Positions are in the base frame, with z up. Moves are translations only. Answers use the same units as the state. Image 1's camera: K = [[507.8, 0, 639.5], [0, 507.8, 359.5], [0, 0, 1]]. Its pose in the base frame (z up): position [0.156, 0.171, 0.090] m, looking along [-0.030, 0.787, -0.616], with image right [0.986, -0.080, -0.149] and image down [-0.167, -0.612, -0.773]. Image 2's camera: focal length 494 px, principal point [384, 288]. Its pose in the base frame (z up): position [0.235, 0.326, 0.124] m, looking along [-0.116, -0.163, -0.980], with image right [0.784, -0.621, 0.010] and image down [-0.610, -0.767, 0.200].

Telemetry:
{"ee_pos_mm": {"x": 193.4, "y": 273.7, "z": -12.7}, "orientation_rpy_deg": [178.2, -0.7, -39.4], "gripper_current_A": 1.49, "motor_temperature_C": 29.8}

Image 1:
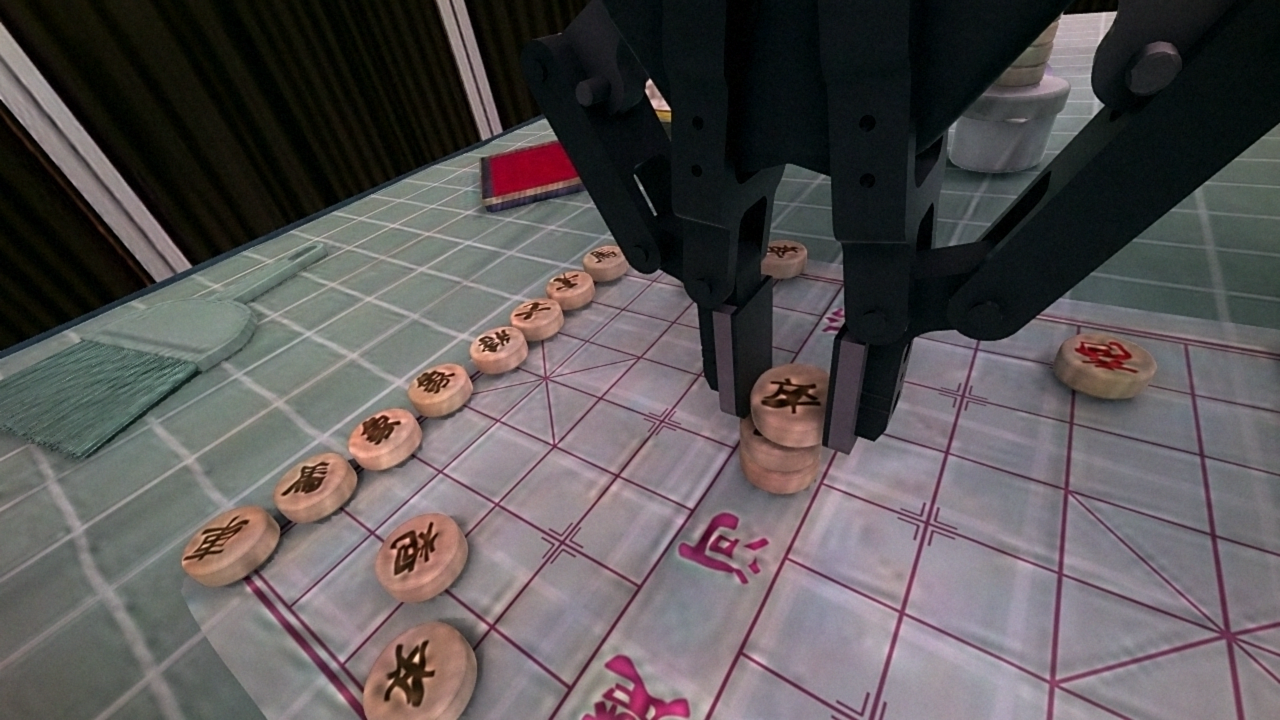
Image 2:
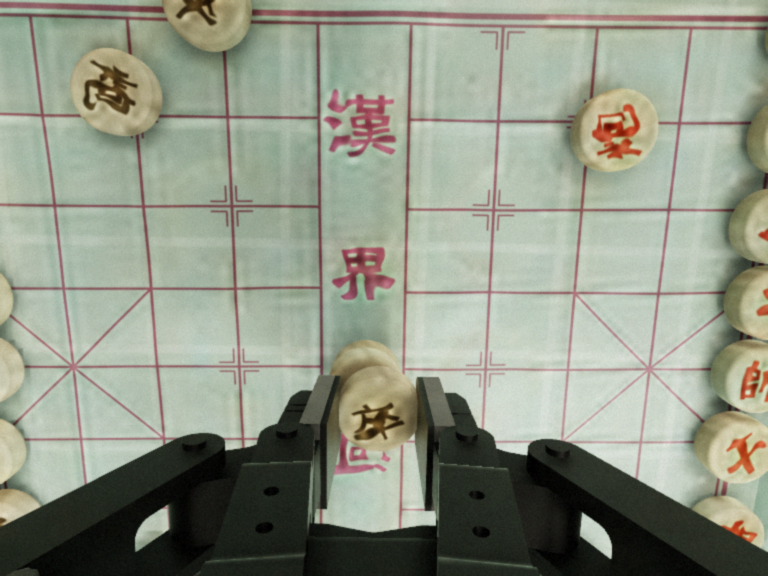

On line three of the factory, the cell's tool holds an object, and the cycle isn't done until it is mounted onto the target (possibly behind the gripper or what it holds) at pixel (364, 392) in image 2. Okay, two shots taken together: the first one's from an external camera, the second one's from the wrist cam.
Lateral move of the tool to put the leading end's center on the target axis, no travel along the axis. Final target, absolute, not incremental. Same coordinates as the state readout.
{"x": 190.2, "y": 276.9, "z": -12.7}
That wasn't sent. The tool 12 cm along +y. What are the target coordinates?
{"x": 193.4, "y": 393.7, "z": -12.7}
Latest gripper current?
1.49 A
